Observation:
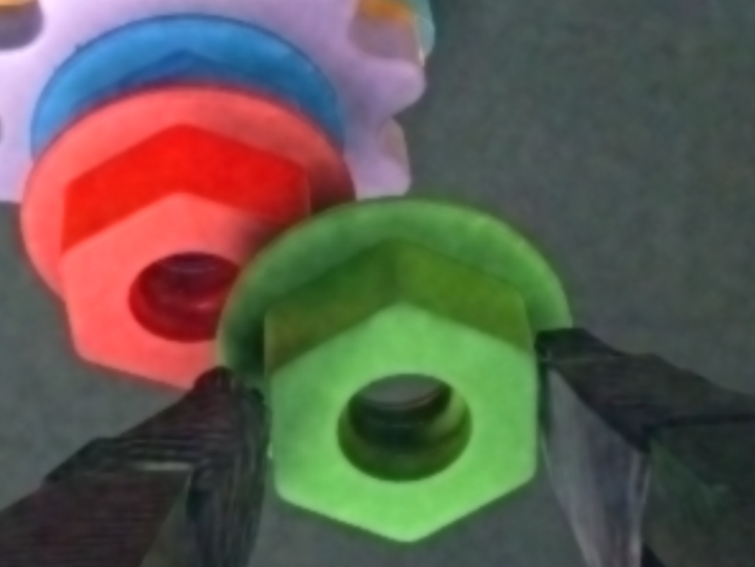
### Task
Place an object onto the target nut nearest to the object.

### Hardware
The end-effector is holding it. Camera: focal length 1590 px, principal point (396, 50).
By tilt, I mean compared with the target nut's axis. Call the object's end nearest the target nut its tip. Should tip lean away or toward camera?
toward
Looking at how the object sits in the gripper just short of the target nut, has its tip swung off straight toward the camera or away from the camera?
Its tip has swung 11° away from the camera.
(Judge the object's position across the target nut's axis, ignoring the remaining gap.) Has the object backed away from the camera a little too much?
Yes
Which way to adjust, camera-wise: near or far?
Near.
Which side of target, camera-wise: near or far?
Far.
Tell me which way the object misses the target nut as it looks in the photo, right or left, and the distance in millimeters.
Right, 19.4 millimeters
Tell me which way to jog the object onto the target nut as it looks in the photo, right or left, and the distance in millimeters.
Left, 19.4 millimeters
